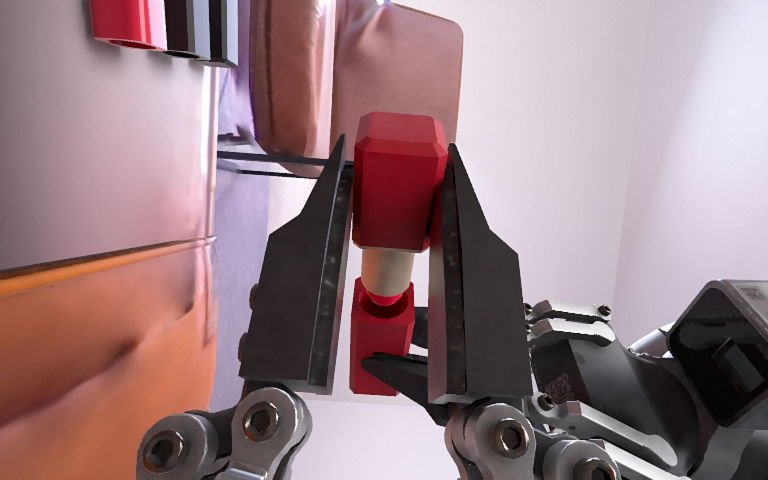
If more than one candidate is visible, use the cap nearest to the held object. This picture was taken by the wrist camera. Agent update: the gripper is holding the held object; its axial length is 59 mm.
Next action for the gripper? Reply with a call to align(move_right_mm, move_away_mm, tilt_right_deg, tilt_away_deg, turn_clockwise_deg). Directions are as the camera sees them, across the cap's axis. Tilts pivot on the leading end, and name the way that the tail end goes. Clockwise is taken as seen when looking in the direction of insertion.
align(0.1, 1.9, 0, -1, 0)
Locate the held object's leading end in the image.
(383, 298)
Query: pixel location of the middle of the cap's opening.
(383, 299)
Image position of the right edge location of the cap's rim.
(408, 301)
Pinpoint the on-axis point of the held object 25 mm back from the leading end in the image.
(389, 239)
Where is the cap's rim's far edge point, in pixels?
(385, 281)
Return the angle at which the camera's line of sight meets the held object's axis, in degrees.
42
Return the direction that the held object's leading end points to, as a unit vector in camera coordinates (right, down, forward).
[-0.07, 0.77, 0.63]
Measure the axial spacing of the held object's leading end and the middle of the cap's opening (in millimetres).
2.4
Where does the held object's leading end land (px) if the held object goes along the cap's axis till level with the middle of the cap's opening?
(383, 303)
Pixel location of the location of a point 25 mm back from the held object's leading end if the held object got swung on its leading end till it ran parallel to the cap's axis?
(389, 240)
